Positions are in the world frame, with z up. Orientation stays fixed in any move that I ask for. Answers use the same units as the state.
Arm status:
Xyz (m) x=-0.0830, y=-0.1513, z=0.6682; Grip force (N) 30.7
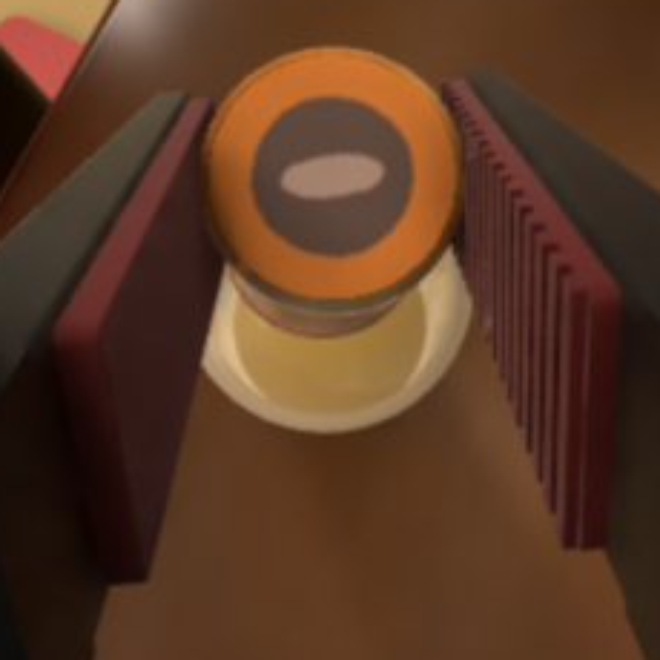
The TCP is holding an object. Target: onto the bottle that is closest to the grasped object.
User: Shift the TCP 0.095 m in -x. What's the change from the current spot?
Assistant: x=-0.0950, y=0.0000, z=0.0000
